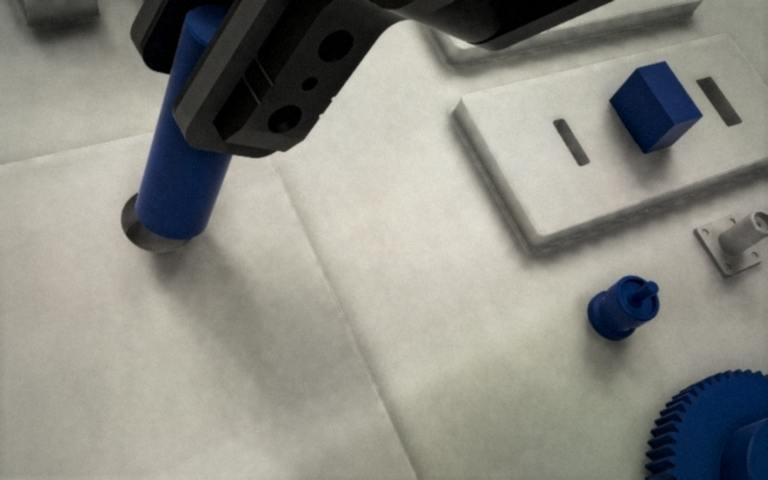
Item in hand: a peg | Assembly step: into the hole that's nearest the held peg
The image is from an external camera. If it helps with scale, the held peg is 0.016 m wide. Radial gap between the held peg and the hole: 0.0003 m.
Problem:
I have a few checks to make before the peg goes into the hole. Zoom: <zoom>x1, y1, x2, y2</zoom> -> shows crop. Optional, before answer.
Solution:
<zoom>60, 120, 250, 310</zoom>
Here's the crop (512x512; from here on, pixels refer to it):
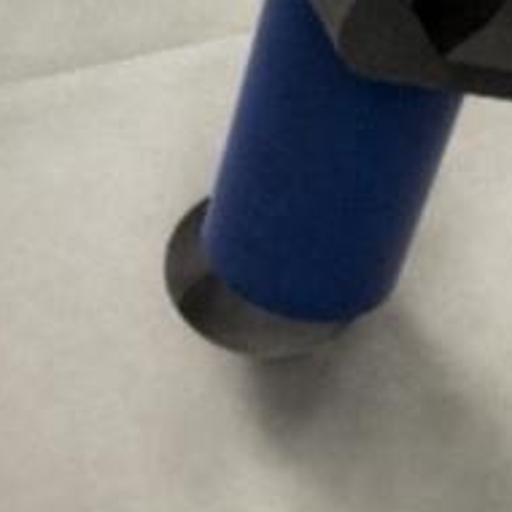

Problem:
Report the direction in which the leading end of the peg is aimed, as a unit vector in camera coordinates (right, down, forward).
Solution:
[-0.39, 0.66, 0.64]

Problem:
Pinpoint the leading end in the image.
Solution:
[301, 253]

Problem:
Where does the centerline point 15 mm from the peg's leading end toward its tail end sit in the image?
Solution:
[343, 122]

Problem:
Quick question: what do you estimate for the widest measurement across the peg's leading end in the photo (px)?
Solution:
202 px

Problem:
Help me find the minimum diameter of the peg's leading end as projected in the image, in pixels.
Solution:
136 px

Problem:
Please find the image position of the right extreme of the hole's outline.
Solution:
[370, 273]

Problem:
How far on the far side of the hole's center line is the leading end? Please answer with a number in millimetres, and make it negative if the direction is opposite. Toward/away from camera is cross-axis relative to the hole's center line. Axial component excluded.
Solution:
-2.4

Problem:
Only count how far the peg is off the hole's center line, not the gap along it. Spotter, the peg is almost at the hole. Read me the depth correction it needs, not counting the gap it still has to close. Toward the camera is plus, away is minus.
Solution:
-2.4 mm

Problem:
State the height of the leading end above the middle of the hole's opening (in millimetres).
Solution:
7.3 mm

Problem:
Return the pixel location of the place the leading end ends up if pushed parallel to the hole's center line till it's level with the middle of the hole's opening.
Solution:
[298, 294]

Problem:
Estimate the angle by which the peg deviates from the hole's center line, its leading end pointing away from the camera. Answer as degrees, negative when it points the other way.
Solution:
-16

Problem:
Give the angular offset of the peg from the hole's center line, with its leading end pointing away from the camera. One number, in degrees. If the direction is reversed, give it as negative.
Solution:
-16

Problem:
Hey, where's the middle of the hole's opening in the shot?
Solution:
[269, 267]

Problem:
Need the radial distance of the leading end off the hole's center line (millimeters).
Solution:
3.5 mm
